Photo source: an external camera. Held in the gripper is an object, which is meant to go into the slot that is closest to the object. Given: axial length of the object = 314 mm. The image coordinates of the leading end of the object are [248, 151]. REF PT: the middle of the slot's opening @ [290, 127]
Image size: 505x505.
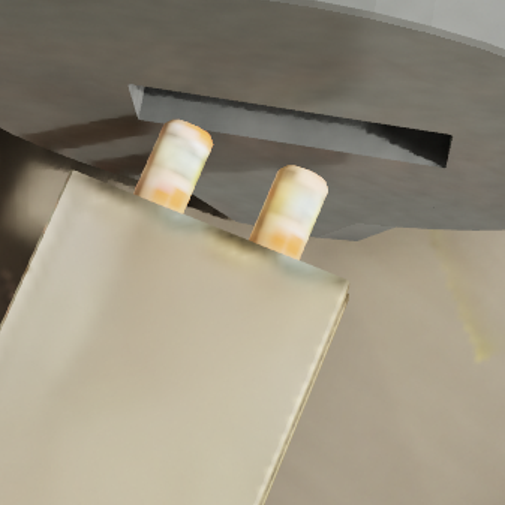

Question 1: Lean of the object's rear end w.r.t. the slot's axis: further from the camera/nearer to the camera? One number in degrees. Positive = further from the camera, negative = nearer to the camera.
1
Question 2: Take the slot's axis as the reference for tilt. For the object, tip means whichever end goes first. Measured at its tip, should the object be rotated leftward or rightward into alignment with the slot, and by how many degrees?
Leftward, 13°
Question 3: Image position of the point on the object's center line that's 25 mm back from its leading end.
[185, 296]
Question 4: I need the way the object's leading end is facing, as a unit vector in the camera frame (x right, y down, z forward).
[0.38, -0.90, 0.23]
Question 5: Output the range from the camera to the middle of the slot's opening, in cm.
33.0 cm
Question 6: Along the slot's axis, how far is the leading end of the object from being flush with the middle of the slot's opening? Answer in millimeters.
5 mm
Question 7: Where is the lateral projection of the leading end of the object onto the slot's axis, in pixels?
[285, 157]
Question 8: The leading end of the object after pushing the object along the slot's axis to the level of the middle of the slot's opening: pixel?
[253, 121]
